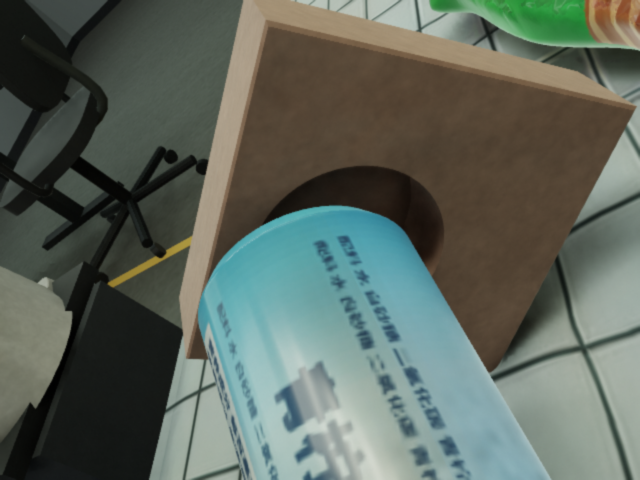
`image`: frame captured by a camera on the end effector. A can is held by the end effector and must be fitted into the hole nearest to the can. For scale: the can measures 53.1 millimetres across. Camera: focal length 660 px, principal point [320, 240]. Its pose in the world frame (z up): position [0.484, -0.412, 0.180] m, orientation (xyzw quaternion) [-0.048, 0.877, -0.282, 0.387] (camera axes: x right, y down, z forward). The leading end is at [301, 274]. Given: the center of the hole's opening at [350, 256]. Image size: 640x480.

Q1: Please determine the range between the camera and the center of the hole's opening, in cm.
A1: 18.0 cm
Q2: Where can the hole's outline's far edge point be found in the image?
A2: [377, 323]
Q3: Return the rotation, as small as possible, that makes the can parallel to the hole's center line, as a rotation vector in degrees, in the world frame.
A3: [12, 11, 5]
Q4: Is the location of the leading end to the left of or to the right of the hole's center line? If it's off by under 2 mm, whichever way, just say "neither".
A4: Left
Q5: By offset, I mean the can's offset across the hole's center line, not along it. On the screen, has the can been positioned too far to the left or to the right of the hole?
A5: It has been positioned too far to the left.
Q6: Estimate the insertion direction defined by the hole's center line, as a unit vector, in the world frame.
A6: [0.67, -0.74, 0.00]
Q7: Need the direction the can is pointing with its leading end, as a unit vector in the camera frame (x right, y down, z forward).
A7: [-0.34, -0.72, 0.60]
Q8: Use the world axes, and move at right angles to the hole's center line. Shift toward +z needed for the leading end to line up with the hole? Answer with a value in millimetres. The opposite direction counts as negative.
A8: -17.3
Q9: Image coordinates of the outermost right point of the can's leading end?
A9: [392, 233]
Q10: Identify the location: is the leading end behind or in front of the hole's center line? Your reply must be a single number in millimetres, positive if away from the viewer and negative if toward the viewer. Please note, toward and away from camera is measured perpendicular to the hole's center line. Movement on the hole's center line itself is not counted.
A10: -13.2
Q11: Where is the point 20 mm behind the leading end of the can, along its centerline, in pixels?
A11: [330, 342]
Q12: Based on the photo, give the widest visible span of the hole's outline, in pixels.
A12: 201 px
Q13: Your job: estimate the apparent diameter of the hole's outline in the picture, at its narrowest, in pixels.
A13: 158 px
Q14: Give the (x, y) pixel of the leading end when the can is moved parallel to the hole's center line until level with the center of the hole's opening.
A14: [288, 239]
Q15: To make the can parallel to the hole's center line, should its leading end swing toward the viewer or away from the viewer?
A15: Away
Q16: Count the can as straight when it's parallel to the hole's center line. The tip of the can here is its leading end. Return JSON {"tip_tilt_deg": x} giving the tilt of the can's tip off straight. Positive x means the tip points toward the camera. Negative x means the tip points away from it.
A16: {"tip_tilt_deg": 17}
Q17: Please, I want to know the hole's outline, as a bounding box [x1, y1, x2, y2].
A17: [250, 165, 443, 333]
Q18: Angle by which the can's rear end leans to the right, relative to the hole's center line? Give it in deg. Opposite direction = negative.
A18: 1
